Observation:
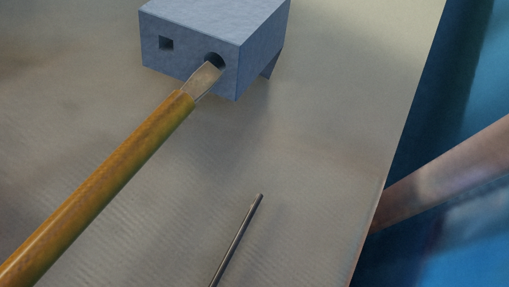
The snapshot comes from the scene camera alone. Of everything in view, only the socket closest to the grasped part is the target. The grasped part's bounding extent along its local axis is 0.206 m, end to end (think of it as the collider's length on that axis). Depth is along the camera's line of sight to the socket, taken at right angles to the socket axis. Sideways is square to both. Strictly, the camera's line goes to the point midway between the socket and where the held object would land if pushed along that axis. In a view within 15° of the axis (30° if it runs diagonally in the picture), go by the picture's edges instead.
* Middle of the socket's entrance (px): (214, 63)
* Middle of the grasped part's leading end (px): (215, 67)
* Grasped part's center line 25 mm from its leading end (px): (164, 124)
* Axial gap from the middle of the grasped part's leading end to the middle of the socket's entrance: 4.9 mm
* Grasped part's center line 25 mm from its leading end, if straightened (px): (166, 115)
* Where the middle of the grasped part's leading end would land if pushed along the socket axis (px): (223, 59)
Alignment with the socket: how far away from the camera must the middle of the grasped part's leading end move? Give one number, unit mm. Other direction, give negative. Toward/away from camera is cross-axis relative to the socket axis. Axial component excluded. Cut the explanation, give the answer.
3.6
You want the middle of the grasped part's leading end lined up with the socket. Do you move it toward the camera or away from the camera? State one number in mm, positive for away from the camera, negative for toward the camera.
3.6
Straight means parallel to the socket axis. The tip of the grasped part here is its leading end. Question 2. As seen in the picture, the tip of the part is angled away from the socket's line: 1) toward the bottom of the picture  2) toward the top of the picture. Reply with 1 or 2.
2
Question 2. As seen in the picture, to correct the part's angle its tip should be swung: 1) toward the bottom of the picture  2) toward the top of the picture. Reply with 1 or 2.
1
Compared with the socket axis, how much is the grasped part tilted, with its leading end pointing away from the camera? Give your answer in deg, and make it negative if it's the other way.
-9
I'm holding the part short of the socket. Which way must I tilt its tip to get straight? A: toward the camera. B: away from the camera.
B
